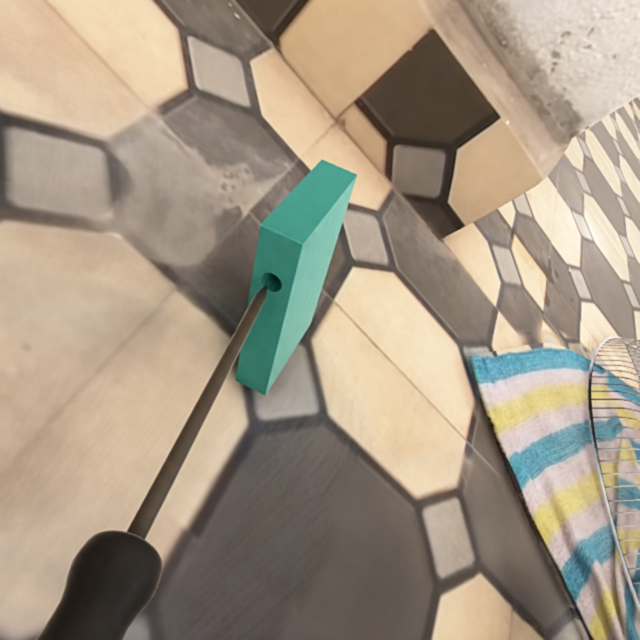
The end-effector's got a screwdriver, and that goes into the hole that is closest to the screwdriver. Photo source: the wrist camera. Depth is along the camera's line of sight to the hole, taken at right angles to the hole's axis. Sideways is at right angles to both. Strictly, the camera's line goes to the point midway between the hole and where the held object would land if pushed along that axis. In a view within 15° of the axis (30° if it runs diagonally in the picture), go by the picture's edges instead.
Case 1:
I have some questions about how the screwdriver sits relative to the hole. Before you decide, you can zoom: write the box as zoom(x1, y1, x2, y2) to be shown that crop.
zoom(190, 240, 290, 340)
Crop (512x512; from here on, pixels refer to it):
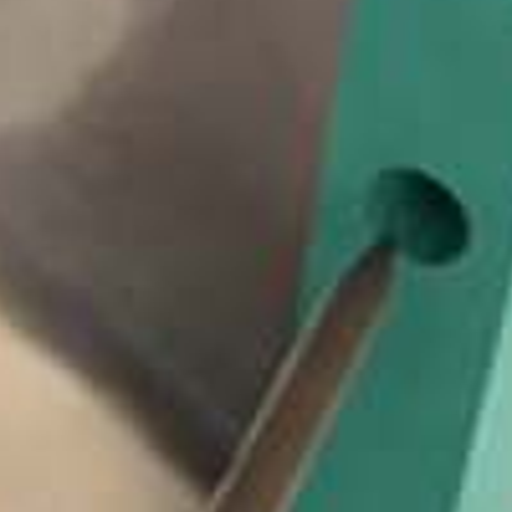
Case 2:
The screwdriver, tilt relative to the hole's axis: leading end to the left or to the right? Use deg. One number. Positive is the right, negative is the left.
-6
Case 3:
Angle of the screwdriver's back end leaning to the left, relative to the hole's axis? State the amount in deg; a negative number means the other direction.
-6
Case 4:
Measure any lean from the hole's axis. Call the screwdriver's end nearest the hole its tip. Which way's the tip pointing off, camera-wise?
Away from the camera.
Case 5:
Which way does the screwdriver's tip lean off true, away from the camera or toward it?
Away
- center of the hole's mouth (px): [415, 216]
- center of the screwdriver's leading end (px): [389, 237]
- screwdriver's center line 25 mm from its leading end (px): [288, 432]
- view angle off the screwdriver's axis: 36°
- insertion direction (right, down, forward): [0.38, -0.63, 0.68]
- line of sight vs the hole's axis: 47°
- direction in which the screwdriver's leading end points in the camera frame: [0.18, -0.58, 0.80]
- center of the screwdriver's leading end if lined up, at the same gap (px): [394, 244]
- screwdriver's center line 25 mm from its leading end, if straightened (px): [221, 449]
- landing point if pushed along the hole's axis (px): [411, 210]
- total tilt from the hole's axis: 14°
